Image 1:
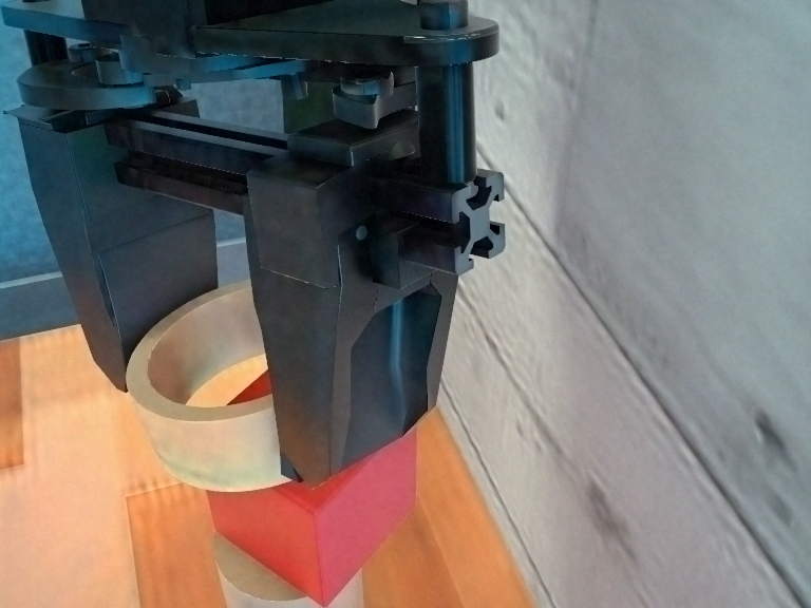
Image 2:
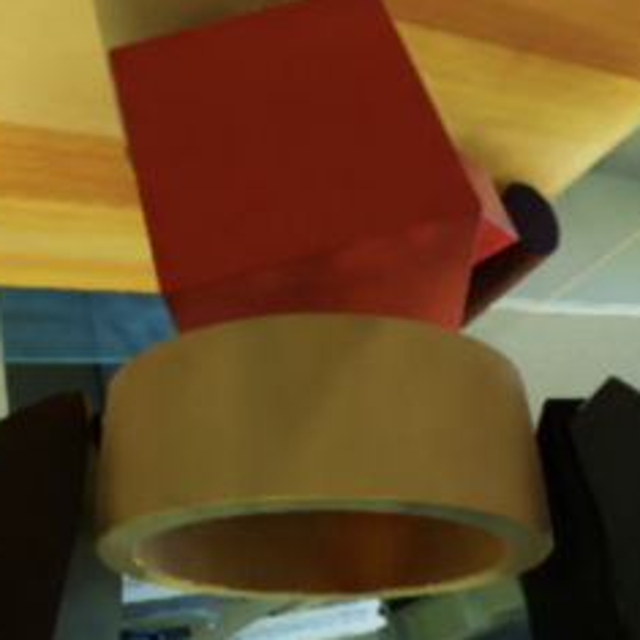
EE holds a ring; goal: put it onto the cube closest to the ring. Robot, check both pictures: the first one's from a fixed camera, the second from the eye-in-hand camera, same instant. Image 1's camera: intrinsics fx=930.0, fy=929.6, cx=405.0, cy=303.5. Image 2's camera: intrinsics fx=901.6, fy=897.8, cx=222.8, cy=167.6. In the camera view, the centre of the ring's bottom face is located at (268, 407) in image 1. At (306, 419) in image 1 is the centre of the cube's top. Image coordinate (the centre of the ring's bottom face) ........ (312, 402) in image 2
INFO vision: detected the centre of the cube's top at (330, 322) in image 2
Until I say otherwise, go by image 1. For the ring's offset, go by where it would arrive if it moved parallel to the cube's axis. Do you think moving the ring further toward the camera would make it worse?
Yes
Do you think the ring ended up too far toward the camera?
Yes
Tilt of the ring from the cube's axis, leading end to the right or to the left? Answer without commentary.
right
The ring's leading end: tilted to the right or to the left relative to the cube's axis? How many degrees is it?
right, 9 deg
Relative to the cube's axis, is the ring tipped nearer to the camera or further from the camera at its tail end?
further
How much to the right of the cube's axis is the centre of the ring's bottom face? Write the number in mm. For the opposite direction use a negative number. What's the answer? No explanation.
-6.3
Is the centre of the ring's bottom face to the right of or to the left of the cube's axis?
left
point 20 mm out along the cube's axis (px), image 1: (297, 341)
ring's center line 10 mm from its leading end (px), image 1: (253, 363)
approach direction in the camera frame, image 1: [0.00, 0.73, 0.68]
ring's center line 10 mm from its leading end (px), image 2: (316, 504)
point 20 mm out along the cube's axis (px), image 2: (399, 526)
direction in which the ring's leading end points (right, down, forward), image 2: [0.01, -0.82, 0.58]
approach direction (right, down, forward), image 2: [-0.23, -0.79, 0.57]
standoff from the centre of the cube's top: 5.5 mm
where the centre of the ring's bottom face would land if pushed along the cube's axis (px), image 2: (297, 353)
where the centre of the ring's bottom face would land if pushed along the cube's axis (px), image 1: (272, 427)
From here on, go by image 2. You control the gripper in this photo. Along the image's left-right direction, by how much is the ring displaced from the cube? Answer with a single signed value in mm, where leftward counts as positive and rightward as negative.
+4.1 mm
